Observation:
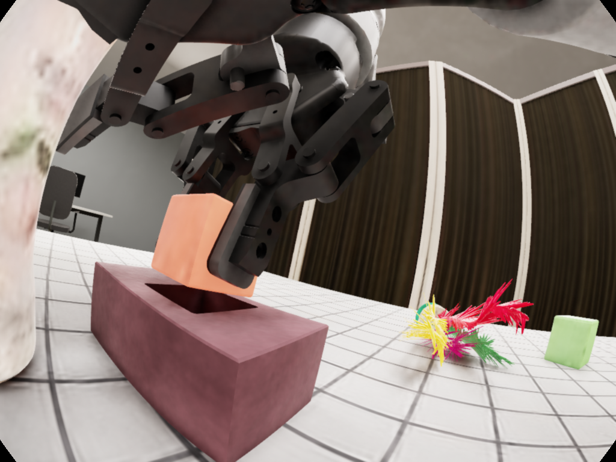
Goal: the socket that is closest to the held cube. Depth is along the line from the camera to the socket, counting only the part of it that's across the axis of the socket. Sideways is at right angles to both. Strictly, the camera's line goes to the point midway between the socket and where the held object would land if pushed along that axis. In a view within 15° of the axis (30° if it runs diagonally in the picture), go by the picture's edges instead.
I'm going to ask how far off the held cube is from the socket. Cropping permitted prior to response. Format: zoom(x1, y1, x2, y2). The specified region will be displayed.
zoom(80, 160, 310, 390)
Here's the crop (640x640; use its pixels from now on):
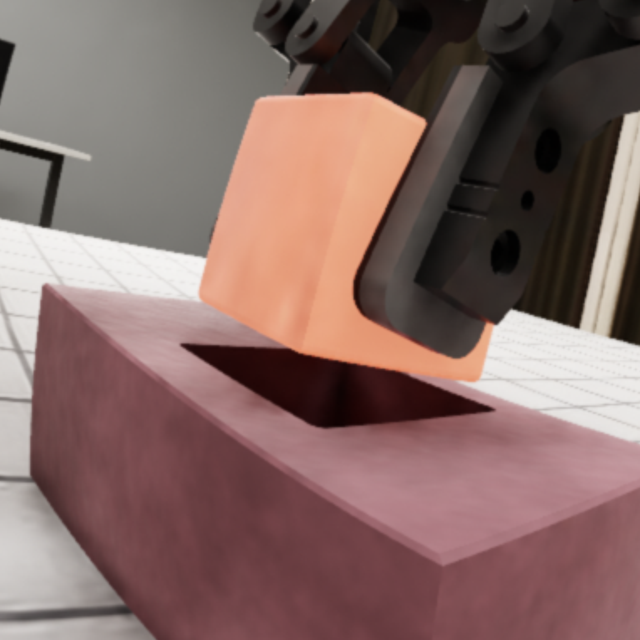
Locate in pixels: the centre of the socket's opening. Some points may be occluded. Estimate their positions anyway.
[335, 380]
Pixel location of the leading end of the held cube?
[332, 343]
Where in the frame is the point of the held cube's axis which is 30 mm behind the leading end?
[382, 163]
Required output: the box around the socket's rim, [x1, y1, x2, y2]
[175, 342, 500, 429]
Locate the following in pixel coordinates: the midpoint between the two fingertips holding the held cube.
[339, 267]
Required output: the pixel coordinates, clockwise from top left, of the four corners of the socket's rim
[175, 342], [347, 350], [500, 410], [318, 429]
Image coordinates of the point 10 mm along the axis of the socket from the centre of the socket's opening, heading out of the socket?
[345, 320]
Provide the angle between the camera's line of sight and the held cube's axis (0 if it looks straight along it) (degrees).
84°
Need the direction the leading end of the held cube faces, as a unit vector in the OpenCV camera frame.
[-0.23, 0.95, -0.20]
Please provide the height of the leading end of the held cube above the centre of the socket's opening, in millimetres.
6.2 mm
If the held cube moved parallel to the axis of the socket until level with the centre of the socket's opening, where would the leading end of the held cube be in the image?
[326, 380]
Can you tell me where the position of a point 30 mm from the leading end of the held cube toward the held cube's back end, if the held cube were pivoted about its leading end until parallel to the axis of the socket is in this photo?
[370, 158]
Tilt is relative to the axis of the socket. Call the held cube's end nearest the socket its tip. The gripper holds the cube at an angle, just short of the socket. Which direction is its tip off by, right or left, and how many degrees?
Left, 4 degrees
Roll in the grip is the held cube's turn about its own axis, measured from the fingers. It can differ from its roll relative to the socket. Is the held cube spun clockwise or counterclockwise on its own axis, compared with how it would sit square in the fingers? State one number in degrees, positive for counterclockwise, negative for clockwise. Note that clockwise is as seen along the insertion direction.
-6
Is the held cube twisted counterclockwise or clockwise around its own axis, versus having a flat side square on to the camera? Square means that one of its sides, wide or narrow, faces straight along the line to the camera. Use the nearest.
Counterclockwise
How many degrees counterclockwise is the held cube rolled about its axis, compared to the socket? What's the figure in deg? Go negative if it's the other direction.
-7
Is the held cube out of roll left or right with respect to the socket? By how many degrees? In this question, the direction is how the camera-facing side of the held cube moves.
Left, 7°
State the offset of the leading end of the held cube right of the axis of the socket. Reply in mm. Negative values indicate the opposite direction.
-1.5
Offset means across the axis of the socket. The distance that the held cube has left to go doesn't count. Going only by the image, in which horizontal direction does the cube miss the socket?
Leftward
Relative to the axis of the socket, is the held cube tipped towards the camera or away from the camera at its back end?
Away
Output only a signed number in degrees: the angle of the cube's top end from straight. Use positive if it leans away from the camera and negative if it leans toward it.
5
